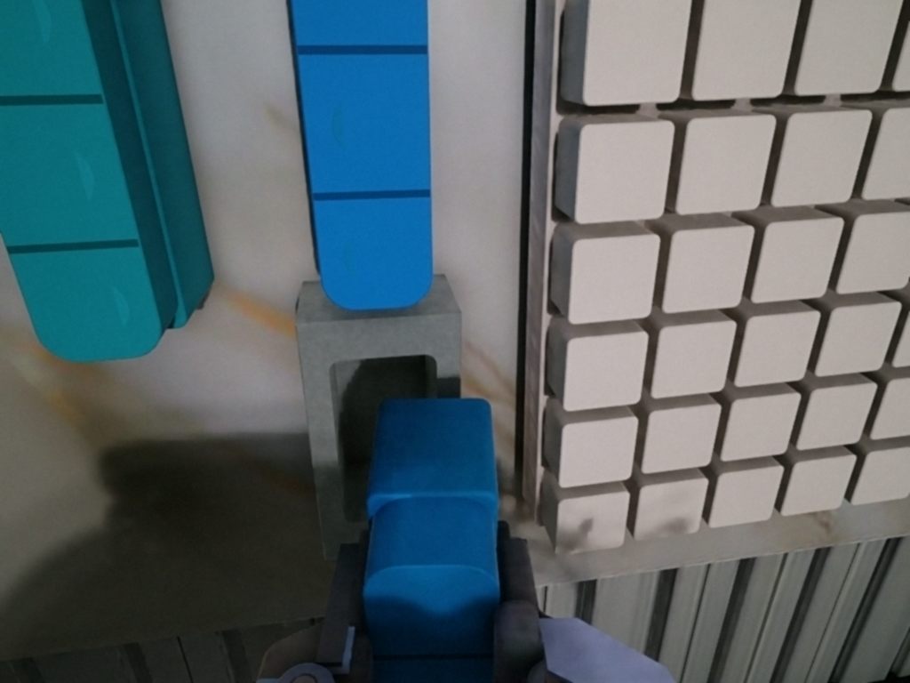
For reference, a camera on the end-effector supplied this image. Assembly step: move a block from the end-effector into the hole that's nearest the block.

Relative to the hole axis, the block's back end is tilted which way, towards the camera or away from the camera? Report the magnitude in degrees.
Away, 3°

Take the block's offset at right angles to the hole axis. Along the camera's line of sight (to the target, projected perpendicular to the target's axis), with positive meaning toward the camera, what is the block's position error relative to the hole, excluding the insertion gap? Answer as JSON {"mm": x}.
{"mm": -2.2}

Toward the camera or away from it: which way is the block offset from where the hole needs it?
Away

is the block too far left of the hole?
no

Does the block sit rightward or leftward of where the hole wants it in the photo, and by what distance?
Rightward, 13.6 mm

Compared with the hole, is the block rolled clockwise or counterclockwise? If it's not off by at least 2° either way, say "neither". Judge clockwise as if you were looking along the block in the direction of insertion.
neither

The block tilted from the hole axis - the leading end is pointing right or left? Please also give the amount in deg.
Right, 9°

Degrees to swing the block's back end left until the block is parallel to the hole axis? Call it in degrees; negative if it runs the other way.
-9

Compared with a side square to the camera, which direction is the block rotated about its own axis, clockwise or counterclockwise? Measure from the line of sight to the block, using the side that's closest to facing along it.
Counterclockwise

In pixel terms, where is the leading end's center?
(436, 482)

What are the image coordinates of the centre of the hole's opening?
(387, 443)

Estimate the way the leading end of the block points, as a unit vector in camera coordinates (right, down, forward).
[-0.01, -0.50, 0.86]

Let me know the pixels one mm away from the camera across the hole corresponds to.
2.4

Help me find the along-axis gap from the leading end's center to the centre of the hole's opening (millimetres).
21.5 mm

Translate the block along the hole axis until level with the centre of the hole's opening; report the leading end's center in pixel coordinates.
(428, 442)

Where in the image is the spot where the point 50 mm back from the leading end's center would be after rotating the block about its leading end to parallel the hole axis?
(464, 618)
